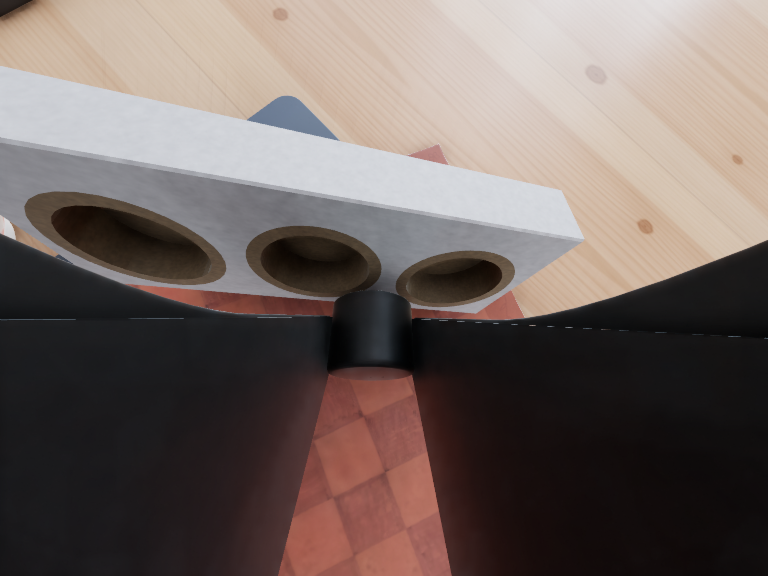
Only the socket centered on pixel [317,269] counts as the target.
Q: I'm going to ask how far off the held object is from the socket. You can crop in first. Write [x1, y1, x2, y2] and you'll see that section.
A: [170, 170, 480, 480]
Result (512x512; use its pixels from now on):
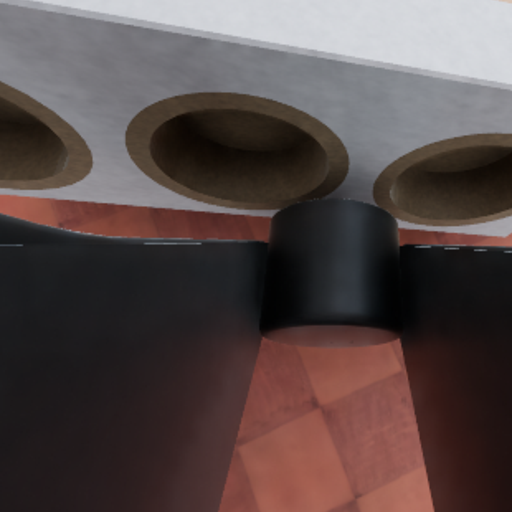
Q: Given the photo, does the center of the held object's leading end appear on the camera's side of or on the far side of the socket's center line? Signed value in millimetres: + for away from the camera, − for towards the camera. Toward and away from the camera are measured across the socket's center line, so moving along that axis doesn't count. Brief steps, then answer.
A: Leading end at (334, 227), socket at (243, 164)
Gap along the axis ≈ 7.2 mm
Pushed straight in, it lands at (334, 198)
Its miss has a component of 28.7 px away from the camera
Scale that way ≈ 2.24 px/mm
Offset = 28.7 / 2.24 = 12.8 mm
Final answer: +12.8
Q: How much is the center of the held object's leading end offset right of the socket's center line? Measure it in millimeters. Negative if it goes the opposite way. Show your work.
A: Leading end at (334, 227), socket at (243, 164)
Gap along the axis ≈ 7.2 mm
Pushed straight in, it lands at (334, 198)
Its miss has a component of 92.7 px right
Scale that way ≈ 4.65 px/mm
Offset = 92.7 / 4.65 = 19.9 mm
Final answer: +19.9
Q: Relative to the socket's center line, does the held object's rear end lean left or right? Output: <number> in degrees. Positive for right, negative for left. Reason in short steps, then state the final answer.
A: Leading end at (334, 227)
20 mm back along its center line: (332, 317)
If it were straight, that would be at (333, 317)
The difference has a component of 1.6 px left
At about 4.88 px/mm, that's 1.6 / 4.88 = 0.3 mm
Its rear end leans asin(0.3 / 20) = 1° that way, so its leading end points right
Final answer: -1
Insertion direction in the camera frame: [-0.02, -0.89, 0.46]
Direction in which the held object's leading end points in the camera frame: [0.00, -0.88, 0.47]
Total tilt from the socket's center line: 1°
